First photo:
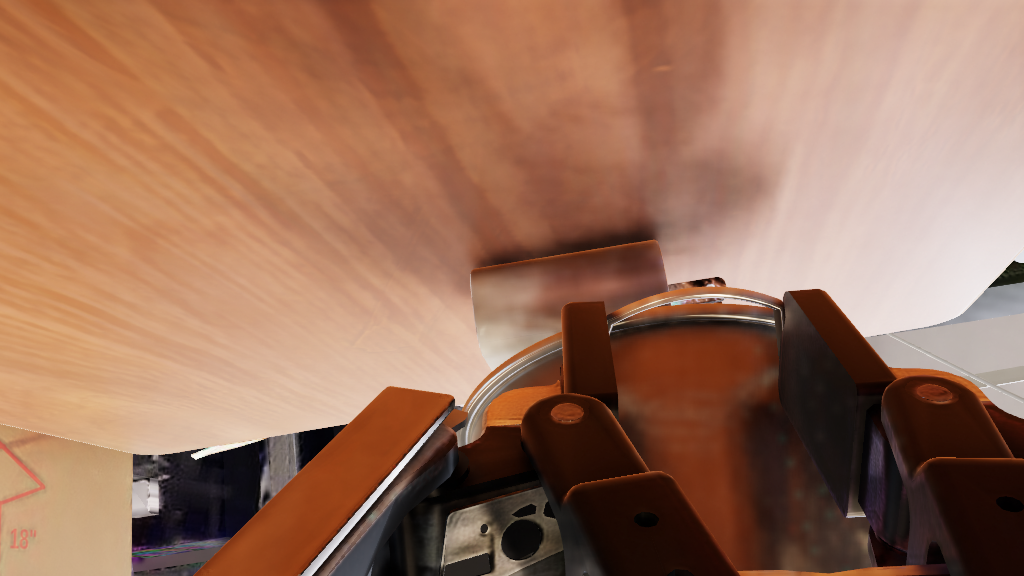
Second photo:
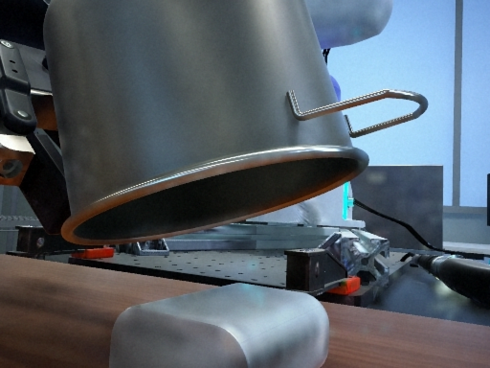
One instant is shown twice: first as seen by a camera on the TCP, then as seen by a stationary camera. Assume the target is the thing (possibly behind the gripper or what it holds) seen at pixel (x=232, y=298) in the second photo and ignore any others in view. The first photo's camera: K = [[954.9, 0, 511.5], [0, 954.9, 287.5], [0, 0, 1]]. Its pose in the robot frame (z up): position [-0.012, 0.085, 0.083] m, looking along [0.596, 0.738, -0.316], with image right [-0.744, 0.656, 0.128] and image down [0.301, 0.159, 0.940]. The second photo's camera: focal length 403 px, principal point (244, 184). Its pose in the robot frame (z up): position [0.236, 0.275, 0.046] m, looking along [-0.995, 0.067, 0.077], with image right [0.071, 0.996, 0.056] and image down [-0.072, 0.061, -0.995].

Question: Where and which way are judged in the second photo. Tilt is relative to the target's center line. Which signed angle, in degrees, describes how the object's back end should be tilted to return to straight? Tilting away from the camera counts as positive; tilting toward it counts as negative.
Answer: -8°

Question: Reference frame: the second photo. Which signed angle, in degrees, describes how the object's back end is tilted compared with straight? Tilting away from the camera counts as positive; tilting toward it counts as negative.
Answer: +8°

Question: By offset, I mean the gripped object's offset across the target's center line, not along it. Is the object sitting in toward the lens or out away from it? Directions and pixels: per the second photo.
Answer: out

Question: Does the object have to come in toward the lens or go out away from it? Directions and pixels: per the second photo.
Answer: in

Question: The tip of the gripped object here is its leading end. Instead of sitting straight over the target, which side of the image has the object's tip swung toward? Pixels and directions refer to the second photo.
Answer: Right

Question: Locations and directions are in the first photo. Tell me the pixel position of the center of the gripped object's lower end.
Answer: (664, 425)

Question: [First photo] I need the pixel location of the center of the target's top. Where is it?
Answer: (579, 354)

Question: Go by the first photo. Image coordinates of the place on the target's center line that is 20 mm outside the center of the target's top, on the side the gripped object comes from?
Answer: (591, 431)

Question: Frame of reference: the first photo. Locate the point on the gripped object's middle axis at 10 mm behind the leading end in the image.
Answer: (671, 465)

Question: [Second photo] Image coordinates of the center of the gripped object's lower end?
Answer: (221, 209)

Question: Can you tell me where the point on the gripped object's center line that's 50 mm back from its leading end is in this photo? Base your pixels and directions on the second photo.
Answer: (188, 73)

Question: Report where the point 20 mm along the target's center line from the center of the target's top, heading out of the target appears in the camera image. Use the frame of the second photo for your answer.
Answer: (236, 223)

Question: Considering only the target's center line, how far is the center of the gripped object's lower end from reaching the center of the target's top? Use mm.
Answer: 23.9 mm

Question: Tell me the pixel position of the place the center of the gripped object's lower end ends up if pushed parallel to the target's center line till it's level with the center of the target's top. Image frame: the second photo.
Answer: (216, 282)

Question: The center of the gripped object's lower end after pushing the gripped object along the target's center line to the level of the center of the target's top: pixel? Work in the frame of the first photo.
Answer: (647, 327)

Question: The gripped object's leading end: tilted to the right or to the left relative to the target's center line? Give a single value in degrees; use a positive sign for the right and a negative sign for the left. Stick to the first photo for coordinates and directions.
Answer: 2

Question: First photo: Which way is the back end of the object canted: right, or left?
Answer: It's canted left.

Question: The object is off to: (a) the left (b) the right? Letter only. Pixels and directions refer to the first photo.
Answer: b

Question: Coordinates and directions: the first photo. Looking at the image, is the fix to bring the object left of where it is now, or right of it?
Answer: The fix is to bring it left.
